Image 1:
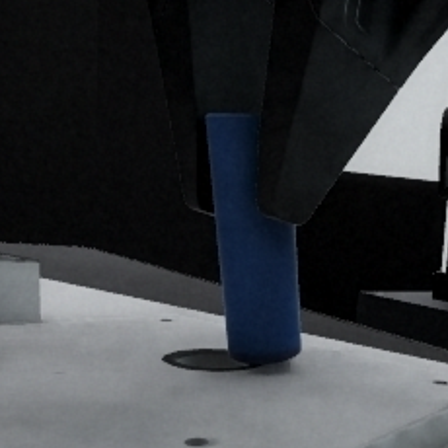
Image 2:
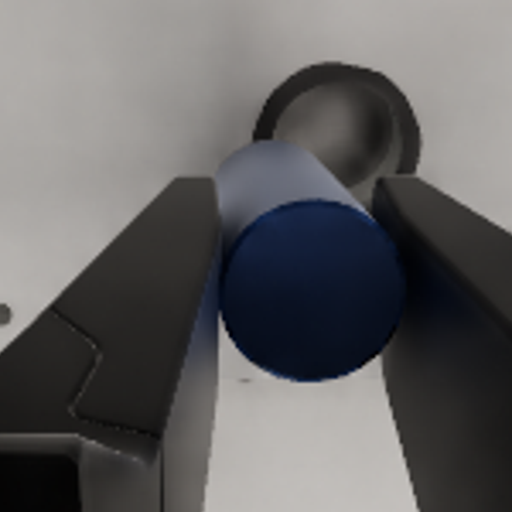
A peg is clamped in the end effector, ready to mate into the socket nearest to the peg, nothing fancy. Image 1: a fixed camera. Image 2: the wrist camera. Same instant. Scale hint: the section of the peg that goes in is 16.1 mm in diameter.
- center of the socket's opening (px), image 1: (215, 359)
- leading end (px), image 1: (265, 352)
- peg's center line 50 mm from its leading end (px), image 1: (247, 114)
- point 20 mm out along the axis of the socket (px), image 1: (218, 269)
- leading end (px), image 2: (270, 201)
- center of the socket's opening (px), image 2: (337, 147)
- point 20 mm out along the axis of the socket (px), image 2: (360, 196)
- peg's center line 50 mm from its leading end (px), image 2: (313, 291)
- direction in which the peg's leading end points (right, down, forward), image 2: [0.01, -0.15, 0.99]
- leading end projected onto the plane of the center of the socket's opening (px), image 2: (269, 196)
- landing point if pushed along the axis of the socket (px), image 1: (265, 362)
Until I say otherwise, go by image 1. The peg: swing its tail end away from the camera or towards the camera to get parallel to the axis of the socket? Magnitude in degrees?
away, 7°
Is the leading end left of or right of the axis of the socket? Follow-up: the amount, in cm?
right, 1.08 cm
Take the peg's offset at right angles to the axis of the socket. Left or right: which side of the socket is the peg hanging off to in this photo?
right
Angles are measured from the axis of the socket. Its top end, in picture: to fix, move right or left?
right
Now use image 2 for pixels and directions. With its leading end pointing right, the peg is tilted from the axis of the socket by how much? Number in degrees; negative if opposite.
-3
